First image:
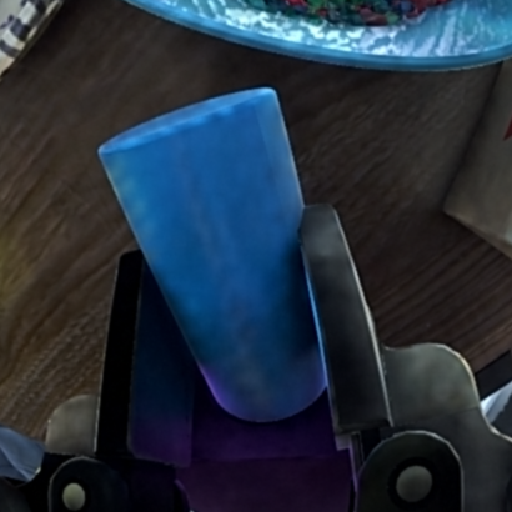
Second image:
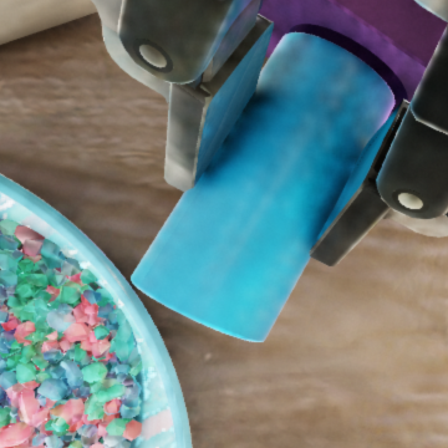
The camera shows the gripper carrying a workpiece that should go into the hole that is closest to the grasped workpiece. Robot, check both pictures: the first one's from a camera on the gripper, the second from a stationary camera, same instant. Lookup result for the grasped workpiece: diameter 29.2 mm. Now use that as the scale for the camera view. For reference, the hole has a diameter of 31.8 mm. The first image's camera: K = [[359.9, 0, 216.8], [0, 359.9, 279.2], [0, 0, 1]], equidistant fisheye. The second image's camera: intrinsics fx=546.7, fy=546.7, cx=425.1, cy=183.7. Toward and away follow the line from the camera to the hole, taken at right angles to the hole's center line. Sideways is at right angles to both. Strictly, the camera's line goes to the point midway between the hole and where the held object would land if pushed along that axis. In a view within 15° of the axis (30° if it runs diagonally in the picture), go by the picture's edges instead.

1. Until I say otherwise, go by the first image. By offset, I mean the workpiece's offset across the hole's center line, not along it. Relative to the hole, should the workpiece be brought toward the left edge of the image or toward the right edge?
It should be brought toward the left edge.
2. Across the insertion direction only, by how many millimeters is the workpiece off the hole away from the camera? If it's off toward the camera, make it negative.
-3 mm
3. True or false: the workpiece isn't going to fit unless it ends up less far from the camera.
False
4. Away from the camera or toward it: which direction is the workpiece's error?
Toward the camera.
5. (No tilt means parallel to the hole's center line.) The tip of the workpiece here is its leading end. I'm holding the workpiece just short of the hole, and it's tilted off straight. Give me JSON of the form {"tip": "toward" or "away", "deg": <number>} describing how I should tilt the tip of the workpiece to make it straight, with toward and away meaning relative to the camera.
{"tip": "away", "deg": 3}
